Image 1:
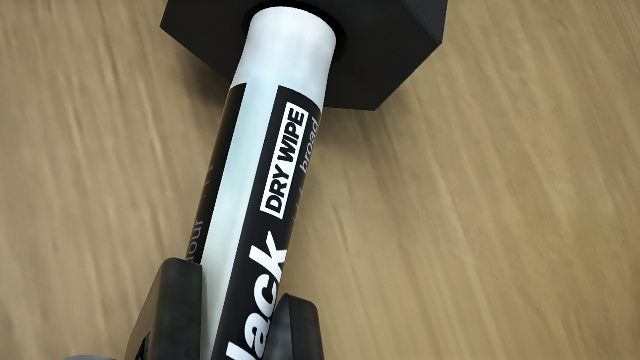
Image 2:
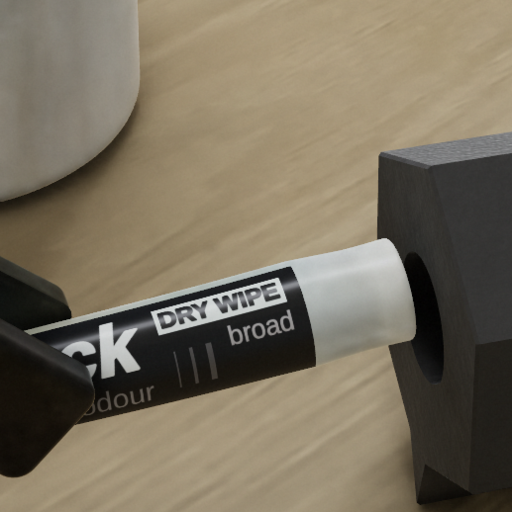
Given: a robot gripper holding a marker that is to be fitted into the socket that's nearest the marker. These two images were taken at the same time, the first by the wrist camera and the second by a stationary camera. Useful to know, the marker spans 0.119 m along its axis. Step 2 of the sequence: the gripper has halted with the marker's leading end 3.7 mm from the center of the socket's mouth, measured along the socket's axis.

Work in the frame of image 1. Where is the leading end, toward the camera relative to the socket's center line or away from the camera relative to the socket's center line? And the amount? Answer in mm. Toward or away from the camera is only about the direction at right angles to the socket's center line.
6 mm toward
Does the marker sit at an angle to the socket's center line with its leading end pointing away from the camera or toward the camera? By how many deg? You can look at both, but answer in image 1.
5.0 deg toward
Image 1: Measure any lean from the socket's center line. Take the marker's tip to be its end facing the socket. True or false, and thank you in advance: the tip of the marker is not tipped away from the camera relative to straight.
True
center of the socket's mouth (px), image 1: (294, 36)
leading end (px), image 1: (293, 31)
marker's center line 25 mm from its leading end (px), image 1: (267, 136)
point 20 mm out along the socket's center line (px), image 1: (275, 111)
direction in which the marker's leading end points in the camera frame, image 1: [0.20, -0.91, 0.37]
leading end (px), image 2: (400, 289)
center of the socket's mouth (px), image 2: (422, 319)
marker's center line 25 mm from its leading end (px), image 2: (259, 324)
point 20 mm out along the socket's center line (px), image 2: (310, 339)
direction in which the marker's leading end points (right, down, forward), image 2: [0.94, -0.23, 0.24]
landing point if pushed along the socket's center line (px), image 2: (420, 286)
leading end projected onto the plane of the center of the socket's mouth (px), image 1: (297, 18)
